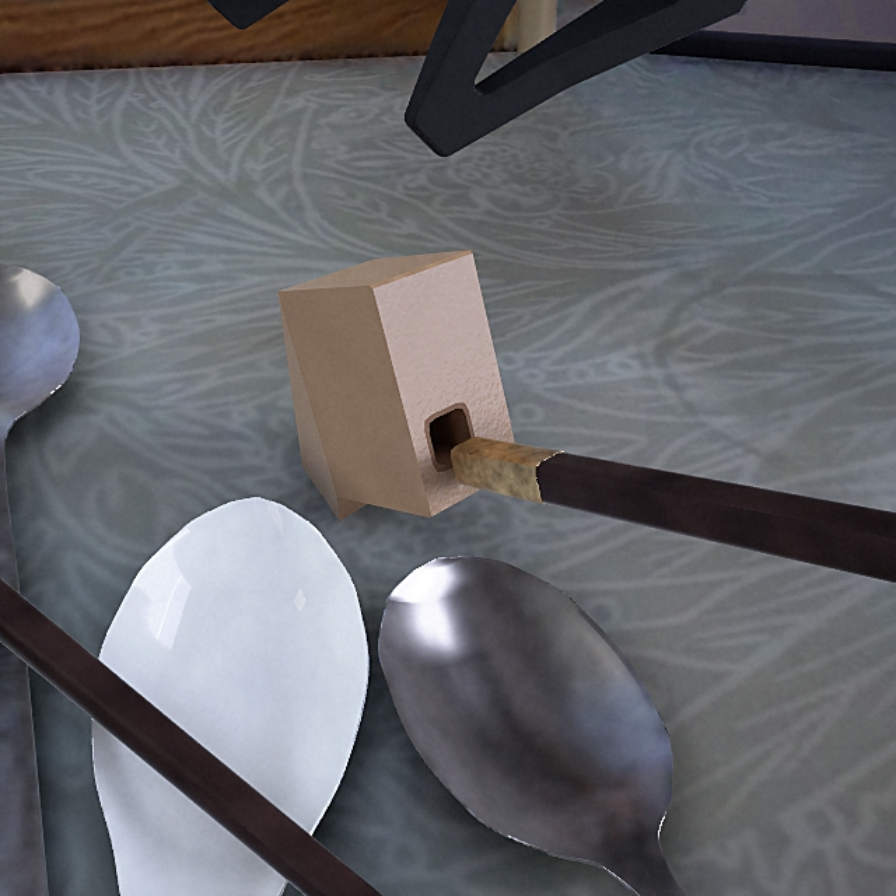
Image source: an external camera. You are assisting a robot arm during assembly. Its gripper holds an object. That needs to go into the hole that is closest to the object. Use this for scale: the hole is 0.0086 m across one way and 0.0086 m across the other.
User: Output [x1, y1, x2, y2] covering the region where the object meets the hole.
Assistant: [390, 350, 570, 530]
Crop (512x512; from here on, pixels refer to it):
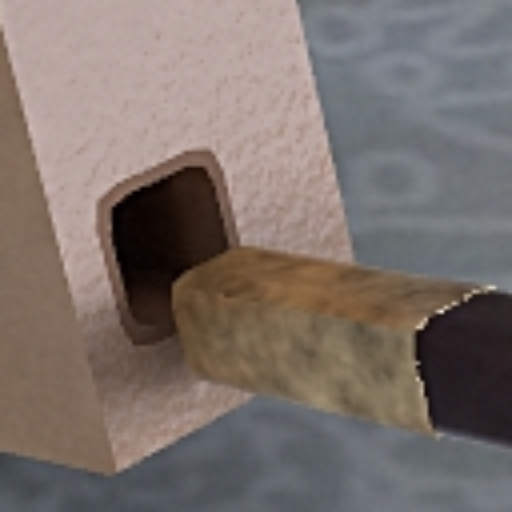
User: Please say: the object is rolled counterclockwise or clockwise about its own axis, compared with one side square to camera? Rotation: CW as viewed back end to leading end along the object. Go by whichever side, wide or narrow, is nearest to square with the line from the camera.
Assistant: counterclockwise
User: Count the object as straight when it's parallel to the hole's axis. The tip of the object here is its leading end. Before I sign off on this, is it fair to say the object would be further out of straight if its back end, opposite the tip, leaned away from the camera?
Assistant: No
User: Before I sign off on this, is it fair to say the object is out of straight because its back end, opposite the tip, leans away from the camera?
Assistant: No
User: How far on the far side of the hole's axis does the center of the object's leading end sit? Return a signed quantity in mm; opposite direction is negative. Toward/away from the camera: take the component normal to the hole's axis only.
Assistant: 2.3
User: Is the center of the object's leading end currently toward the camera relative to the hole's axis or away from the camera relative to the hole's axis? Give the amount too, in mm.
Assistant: away, 2.3 mm
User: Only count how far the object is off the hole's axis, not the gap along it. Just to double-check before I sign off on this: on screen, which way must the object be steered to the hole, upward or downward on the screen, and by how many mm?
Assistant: Upward, 3.5 mm
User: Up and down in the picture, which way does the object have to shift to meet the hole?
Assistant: Up
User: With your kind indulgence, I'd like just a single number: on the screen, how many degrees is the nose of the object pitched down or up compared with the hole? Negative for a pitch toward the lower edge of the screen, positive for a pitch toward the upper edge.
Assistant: +2°
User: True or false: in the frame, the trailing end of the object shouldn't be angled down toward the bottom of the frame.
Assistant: True
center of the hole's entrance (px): (172, 246)
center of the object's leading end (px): (213, 310)
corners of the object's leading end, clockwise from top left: (154, 280), (243, 235), (269, 340), (183, 386)
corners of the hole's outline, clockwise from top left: (102, 205), (207, 155), (239, 285), (136, 338)
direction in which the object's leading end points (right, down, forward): [-0.61, -0.12, 0.79]
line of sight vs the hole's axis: 41°
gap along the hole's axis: 1.8 mm
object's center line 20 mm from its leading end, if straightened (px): (454, 346)
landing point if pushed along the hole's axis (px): (193, 307)
